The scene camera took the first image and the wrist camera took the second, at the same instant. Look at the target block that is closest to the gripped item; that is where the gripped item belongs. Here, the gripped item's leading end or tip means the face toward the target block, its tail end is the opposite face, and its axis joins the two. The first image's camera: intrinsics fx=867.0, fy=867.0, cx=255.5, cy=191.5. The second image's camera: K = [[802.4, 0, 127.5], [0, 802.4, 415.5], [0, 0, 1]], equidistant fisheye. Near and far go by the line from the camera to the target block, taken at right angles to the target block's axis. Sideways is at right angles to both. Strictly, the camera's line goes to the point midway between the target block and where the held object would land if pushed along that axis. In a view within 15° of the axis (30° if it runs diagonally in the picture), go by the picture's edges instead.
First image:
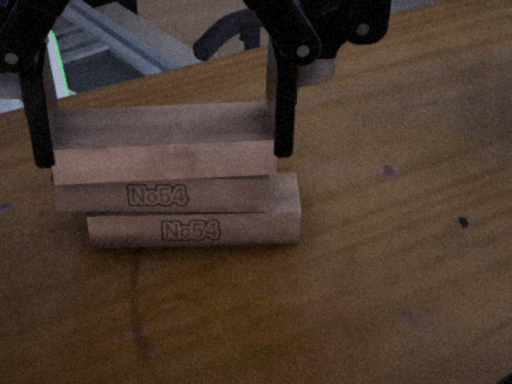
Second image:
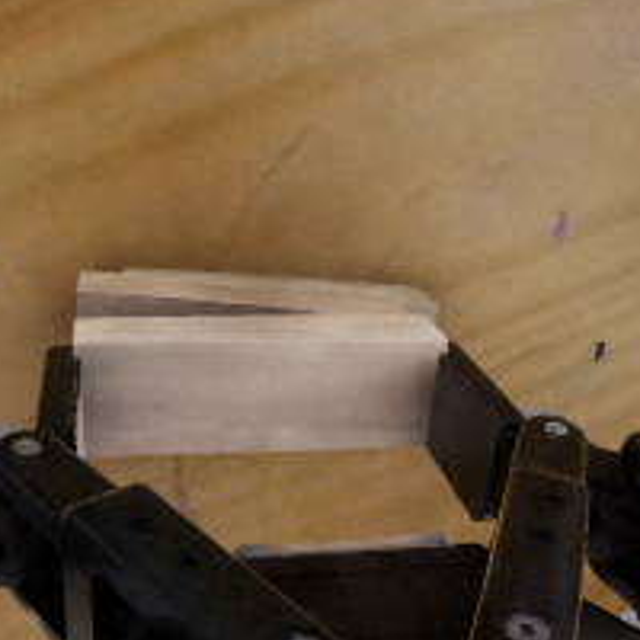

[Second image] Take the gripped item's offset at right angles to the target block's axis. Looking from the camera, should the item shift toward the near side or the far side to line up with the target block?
Near side

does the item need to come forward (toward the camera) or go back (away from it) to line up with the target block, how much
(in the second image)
forward, 2.0 mm

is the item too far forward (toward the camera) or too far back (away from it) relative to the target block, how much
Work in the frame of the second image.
too far back, 2.0 mm

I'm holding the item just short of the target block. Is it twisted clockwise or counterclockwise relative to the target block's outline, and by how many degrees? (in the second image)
Counterclockwise, 6 degrees.

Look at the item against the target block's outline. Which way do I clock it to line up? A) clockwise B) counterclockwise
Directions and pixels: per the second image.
A

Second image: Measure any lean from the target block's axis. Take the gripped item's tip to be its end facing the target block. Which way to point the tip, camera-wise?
Away from the camera.
